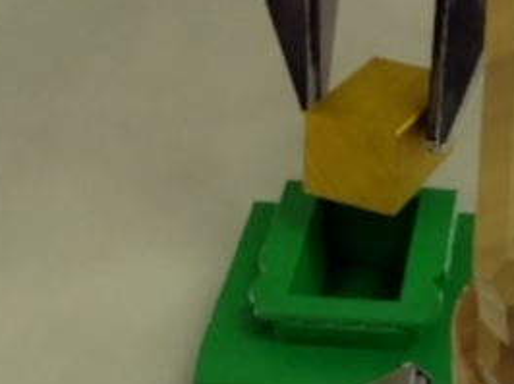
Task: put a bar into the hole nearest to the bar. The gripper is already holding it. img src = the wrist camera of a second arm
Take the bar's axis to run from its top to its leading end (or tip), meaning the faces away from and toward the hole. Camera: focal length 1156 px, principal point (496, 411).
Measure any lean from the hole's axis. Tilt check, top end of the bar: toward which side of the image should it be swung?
Left
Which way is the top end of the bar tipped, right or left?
It's tipped right.
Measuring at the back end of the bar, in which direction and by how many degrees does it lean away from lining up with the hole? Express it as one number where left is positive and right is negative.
-5°
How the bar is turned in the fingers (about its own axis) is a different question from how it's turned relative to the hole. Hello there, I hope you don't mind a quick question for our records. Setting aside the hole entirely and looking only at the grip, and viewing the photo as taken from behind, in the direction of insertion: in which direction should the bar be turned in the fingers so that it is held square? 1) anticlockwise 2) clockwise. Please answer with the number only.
1
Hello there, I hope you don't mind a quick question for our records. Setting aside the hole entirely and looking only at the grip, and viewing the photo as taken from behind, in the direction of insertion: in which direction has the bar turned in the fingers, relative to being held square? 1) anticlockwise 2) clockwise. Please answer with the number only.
2
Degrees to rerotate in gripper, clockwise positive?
-16°
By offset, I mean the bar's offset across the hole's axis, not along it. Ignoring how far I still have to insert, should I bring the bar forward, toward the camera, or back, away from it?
I should bring it forward.
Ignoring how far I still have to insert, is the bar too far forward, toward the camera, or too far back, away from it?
It's too far back.
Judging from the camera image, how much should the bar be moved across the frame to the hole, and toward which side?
4.8 mm toward the left
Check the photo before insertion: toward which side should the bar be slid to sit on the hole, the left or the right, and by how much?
The left, 4.8 mm
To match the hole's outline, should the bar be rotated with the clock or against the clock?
against
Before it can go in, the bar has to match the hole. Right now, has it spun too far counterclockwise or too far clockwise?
clockwise
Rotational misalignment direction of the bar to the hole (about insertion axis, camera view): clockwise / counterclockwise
clockwise
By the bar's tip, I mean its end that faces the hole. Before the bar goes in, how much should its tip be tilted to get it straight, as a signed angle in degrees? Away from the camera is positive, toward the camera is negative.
+7°
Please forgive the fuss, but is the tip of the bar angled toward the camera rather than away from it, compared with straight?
Yes
